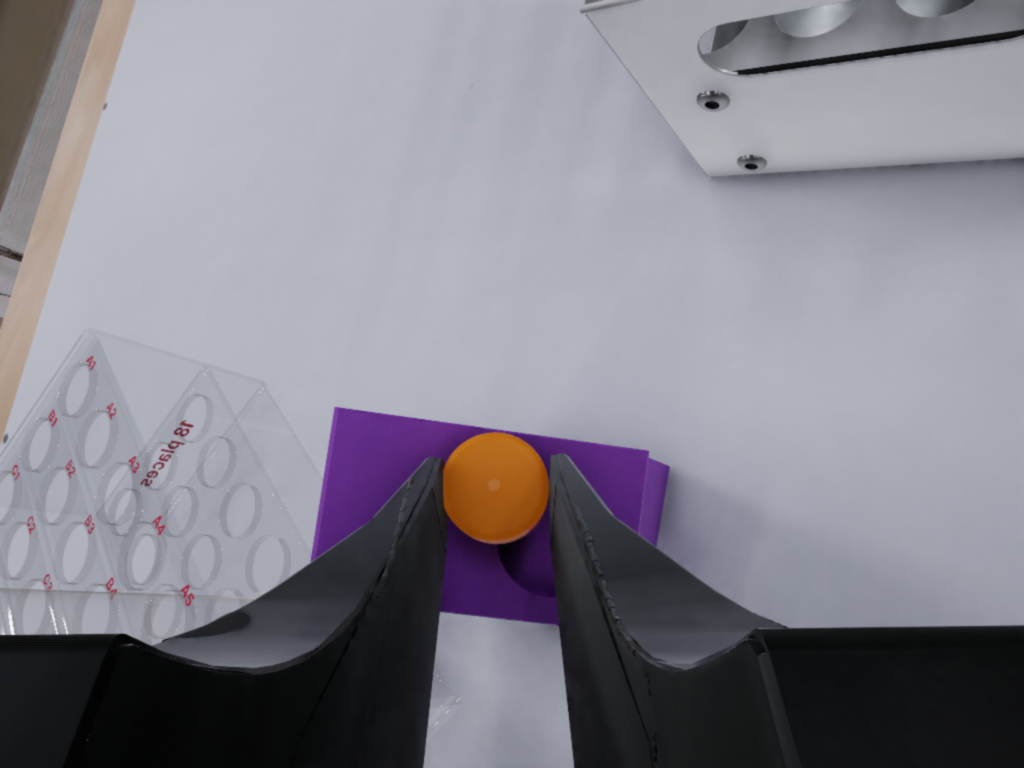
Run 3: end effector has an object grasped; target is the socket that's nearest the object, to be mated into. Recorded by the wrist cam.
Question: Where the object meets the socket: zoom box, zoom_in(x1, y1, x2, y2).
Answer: zoom_in(330, 358, 740, 768)
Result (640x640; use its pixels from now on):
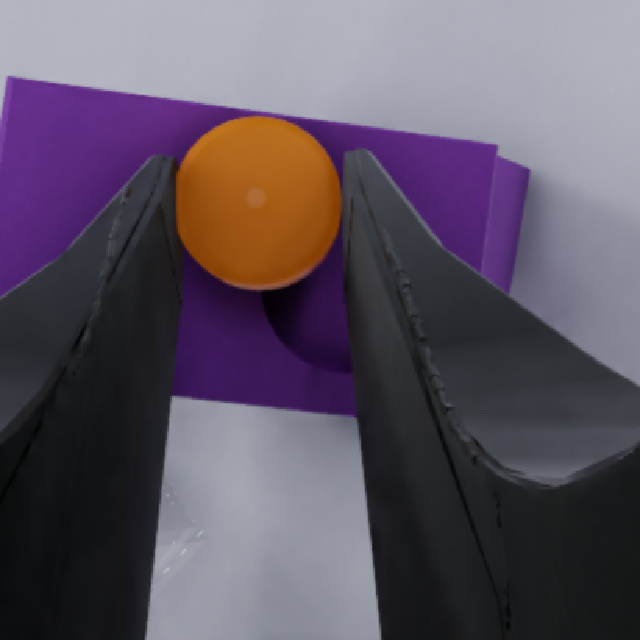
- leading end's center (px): (260, 208)
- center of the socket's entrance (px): (349, 283)
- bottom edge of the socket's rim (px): (349, 373)
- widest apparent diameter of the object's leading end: 162 px
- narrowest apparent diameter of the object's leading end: 160 px
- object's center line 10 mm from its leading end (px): (256, 198)
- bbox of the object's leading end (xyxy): [180, 128, 341, 290]
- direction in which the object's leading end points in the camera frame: [0.03, 0.25, 0.97]
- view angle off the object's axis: 7°

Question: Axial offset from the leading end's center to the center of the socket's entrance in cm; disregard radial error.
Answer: Hard to tell from nearly end-on: roughly 0.00 to 0.60 cm. A side view would help.
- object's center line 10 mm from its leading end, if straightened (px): (267, 214)
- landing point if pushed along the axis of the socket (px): (258, 206)

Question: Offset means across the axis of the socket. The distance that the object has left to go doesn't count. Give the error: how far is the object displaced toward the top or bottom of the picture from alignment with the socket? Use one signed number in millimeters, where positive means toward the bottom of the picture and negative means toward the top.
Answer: -10.3 mm

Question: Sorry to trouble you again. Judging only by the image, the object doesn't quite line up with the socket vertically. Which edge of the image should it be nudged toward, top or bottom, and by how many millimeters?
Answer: Bottom, 10.3 mm

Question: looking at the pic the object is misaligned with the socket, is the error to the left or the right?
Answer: to the left

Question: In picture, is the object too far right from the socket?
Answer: No

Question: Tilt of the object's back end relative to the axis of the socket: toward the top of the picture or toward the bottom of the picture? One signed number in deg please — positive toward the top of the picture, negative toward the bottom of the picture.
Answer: 11

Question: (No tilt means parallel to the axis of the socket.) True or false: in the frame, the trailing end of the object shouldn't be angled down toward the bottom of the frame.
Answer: False

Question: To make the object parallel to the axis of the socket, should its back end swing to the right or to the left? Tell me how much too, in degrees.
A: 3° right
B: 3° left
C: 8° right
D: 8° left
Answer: C

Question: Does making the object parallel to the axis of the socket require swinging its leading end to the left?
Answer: yes
